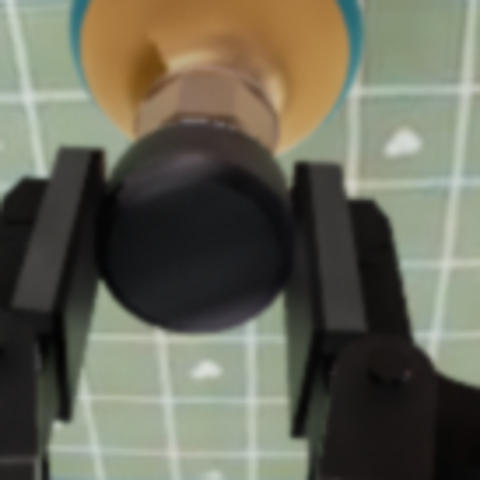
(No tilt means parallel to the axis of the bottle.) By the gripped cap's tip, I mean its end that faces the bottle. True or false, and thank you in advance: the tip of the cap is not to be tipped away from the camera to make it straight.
True

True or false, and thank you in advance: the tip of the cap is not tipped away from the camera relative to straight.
False
